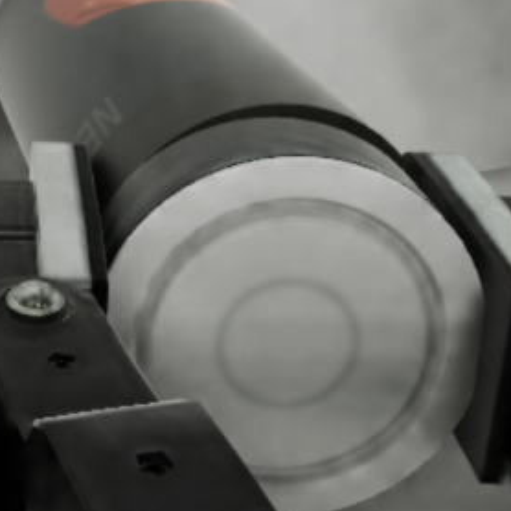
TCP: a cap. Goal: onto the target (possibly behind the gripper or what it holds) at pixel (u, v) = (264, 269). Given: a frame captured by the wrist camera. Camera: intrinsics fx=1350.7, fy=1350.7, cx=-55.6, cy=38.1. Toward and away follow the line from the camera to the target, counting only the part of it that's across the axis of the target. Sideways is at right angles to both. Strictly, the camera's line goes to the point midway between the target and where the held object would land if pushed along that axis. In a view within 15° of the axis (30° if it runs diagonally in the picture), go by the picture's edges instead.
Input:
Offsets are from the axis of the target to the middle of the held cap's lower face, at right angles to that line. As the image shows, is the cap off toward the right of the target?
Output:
No
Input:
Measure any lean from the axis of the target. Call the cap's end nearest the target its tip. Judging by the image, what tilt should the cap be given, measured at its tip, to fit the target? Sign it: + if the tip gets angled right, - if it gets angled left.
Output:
-5°
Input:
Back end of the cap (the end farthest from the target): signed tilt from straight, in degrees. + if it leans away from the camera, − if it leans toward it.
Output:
-6°
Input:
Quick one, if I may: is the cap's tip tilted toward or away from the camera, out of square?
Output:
Away
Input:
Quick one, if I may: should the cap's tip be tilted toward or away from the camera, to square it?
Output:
Toward
